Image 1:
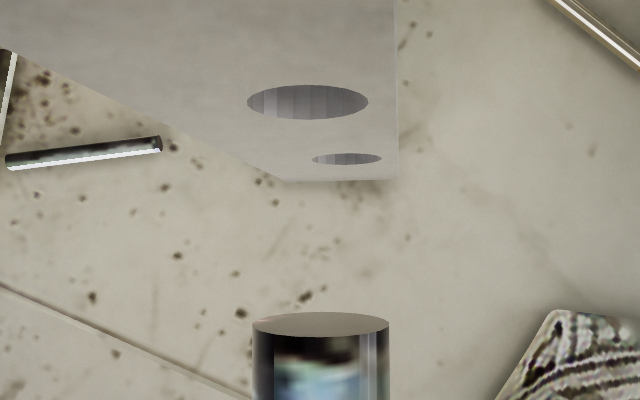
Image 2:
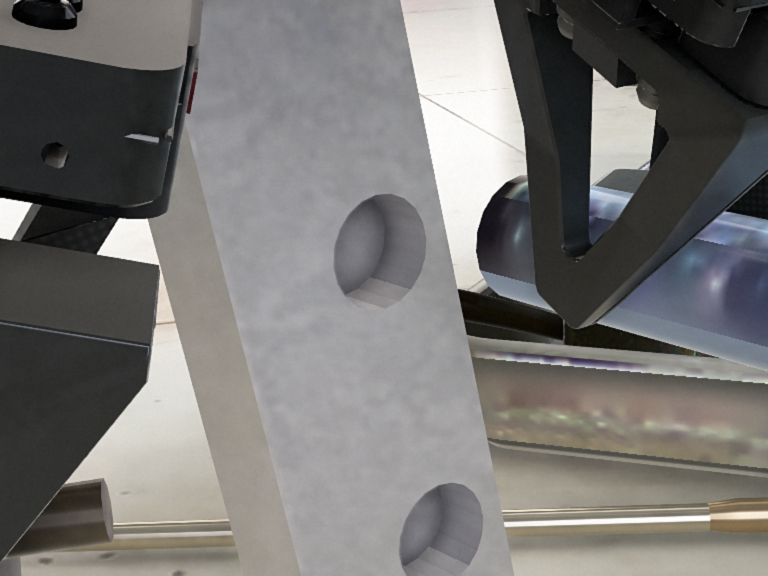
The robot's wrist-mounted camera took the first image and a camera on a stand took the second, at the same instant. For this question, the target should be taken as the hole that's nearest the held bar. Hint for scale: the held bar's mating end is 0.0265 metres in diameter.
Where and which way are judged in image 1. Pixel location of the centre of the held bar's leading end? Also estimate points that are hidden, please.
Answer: (320, 322)
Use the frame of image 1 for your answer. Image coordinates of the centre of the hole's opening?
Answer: (307, 104)
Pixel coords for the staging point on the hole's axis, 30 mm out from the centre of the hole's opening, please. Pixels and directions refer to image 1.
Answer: (308, 236)
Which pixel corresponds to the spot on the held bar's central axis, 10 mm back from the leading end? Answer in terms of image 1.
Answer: (320, 375)
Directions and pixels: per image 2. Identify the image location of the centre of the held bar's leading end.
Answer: (523, 237)
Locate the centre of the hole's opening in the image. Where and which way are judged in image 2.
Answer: (380, 252)
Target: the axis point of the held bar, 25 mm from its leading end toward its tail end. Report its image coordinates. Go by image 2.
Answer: (608, 257)
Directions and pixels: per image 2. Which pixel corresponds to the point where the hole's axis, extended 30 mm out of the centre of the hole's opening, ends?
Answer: (465, 275)
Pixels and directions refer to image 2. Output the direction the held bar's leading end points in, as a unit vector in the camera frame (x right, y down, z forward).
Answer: [-0.62, -0.18, 0.77]
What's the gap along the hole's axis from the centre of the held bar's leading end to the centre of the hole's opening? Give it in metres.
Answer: 0.0468 m
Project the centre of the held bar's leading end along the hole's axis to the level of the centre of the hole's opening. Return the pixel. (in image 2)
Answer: (386, 203)
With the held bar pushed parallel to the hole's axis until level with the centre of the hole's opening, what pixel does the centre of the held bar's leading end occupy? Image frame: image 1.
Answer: (318, 88)
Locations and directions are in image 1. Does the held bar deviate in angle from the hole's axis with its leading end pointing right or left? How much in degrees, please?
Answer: 0°
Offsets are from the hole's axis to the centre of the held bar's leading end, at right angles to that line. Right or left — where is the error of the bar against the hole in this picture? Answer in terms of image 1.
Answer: Right
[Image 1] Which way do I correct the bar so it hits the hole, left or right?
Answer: left
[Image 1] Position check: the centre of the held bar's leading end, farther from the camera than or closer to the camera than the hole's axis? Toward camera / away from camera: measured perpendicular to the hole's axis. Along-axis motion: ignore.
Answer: closer
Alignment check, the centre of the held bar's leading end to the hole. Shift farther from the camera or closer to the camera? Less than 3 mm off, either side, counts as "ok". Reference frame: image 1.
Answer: farther
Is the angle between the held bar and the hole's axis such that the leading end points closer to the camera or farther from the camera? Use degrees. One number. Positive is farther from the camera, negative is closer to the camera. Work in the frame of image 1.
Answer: 0
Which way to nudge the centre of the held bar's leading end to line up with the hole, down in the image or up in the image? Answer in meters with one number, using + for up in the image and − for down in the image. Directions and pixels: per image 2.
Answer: -0.0113
